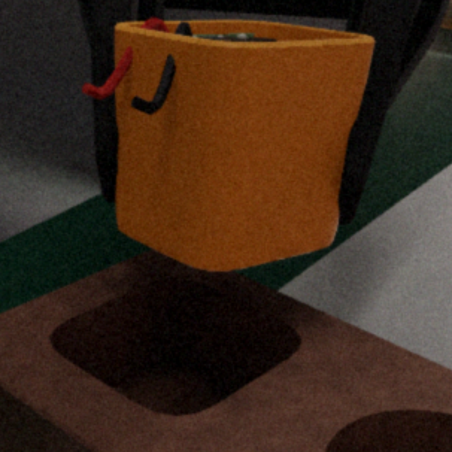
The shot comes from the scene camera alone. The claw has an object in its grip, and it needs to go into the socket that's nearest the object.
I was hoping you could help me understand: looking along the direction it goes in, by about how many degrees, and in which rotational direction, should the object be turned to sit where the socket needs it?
9° counterclockwise

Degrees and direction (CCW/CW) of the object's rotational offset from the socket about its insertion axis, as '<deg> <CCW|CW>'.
9 CW

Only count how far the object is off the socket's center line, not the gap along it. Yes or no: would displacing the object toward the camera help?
Yes

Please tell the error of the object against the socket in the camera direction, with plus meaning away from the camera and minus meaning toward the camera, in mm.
+6.8 mm

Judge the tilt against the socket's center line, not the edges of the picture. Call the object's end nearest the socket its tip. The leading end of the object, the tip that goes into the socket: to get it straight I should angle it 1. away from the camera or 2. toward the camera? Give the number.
1

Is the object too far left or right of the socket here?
right

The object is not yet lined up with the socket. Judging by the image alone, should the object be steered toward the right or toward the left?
Toward the left
